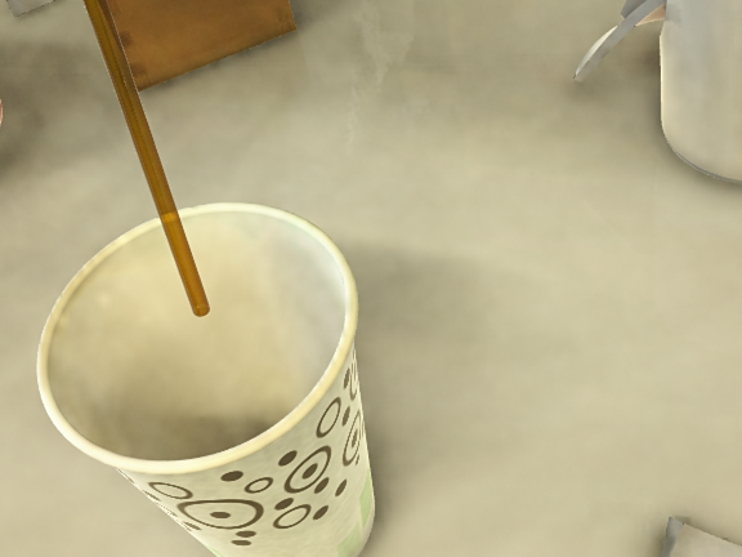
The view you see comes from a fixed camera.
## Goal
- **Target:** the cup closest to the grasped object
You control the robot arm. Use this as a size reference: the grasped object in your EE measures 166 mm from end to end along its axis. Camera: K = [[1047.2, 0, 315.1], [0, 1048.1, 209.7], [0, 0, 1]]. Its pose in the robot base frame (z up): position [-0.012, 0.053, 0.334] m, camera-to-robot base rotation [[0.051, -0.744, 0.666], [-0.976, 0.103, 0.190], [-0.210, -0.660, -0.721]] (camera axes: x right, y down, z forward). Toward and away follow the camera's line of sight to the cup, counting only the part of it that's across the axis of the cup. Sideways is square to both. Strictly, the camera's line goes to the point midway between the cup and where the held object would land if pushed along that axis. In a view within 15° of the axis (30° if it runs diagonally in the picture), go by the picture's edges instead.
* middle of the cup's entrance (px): (194, 321)
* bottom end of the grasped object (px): (202, 311)
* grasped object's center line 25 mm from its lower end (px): (178, 243)
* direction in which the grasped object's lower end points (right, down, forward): [0.17, 0.75, 0.64]
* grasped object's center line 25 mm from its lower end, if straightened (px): (173, 252)
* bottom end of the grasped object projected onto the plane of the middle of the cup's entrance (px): (208, 324)
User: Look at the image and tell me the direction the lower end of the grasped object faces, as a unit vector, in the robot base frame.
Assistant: [-0.12, 0.04, -0.99]
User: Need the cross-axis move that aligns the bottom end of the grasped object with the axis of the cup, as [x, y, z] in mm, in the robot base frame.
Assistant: [1.4, 4.2, 0.0]
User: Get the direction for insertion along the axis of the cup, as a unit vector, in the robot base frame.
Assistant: [0.00, 0.00, -1.00]
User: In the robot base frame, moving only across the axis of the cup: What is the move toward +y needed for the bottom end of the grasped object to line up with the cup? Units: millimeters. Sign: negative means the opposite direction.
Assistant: 4.2
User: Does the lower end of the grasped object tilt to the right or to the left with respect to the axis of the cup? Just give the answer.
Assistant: left
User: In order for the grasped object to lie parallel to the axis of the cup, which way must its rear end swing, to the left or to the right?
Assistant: left
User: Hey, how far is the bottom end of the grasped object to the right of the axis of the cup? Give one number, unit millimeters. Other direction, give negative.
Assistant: 3.0
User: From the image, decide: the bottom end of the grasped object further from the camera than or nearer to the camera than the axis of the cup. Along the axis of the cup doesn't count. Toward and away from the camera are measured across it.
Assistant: nearer
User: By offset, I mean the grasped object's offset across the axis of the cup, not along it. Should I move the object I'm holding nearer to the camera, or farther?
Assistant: I should move it farther.
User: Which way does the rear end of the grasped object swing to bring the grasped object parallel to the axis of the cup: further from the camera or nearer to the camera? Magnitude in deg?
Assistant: 5° nearer
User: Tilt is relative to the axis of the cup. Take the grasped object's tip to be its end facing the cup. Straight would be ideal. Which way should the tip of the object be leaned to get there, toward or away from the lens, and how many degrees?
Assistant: Away from the lens, 5°
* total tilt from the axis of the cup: 7°
